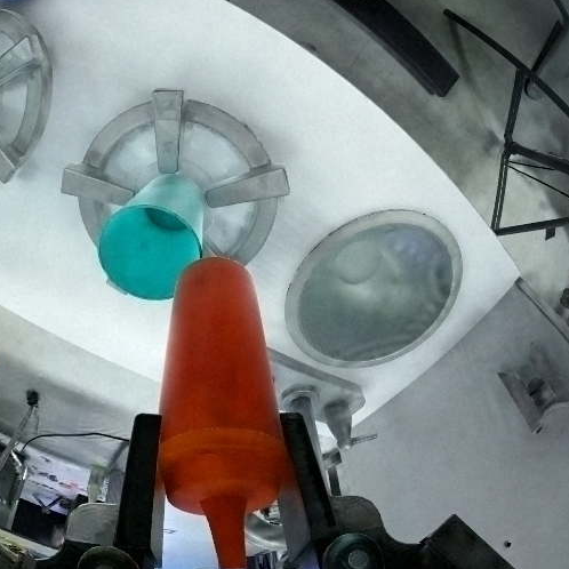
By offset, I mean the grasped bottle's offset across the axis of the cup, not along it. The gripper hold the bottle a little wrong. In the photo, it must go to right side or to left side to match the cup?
Left side
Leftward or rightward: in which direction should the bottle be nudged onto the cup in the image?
Leftward
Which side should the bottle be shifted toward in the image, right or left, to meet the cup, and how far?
Left, 32.1 mm
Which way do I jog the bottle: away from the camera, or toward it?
toward
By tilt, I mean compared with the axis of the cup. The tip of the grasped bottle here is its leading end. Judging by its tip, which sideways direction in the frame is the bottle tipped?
Left
